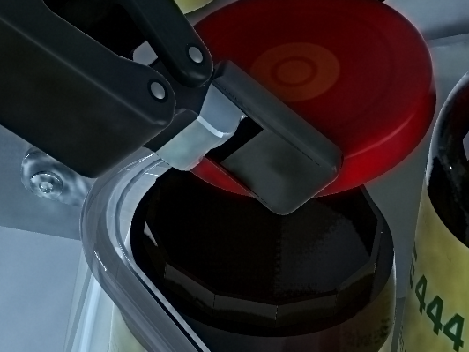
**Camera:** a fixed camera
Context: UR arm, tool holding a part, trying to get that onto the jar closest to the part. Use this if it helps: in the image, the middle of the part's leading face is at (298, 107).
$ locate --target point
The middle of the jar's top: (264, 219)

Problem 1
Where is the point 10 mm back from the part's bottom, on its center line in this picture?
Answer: (294, 75)
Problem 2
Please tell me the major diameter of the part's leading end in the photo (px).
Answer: 276
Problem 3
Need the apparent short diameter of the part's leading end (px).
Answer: 180
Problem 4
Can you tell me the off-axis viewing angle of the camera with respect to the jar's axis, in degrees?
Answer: 47
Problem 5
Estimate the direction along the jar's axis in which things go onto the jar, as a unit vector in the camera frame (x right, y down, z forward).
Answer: [-0.08, 0.73, 0.68]
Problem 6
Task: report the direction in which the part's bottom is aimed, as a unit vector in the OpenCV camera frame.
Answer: [0.13, 0.74, 0.66]
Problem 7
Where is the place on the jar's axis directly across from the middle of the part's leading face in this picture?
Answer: (283, 97)
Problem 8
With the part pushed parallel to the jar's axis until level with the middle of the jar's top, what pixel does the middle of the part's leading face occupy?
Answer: (279, 229)
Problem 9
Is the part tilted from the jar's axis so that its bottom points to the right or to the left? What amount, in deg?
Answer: 12 degrees right
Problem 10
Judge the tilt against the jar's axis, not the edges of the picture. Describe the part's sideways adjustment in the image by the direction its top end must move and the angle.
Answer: Right, 12°
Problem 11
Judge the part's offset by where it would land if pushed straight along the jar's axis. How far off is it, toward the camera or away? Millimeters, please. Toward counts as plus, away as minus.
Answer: +2.6 mm
